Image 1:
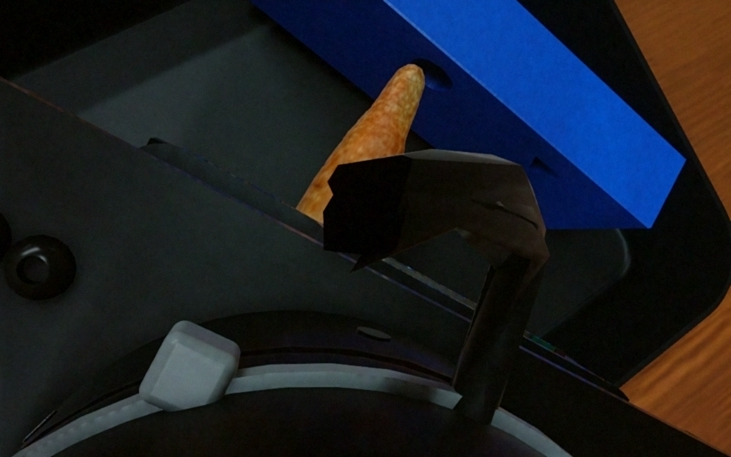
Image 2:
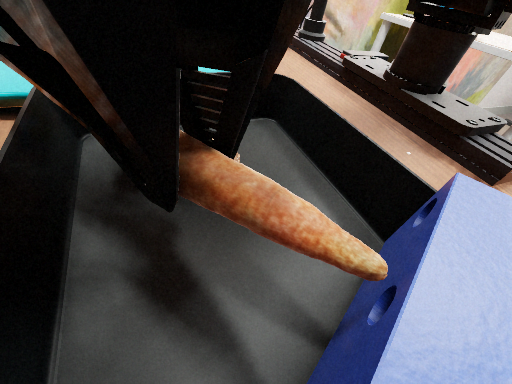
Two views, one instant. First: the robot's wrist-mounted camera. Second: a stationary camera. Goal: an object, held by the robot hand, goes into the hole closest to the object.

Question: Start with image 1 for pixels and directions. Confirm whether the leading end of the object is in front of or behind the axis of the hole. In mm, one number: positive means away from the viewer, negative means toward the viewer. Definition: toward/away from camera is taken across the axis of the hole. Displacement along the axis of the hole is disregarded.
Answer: -6.6

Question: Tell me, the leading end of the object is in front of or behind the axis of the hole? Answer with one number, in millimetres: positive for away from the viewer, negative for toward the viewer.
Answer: -6.6

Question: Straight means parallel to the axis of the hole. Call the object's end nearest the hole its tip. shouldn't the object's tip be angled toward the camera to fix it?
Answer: no

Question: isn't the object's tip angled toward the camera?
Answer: yes
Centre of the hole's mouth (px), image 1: (430, 75)
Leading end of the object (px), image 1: (417, 65)
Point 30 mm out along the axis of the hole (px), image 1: (374, 162)
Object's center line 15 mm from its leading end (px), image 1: (392, 114)
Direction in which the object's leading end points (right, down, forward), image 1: [0.46, -0.89, 0.09]
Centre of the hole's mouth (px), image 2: (381, 304)
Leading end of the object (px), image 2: (387, 275)
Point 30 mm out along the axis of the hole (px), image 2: (295, 240)
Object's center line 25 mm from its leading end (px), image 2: (308, 232)
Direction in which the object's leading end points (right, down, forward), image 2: [0.82, 0.42, -0.38]
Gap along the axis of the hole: 3.2 mm
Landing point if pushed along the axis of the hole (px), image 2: (398, 283)
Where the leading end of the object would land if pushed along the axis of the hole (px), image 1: (423, 56)
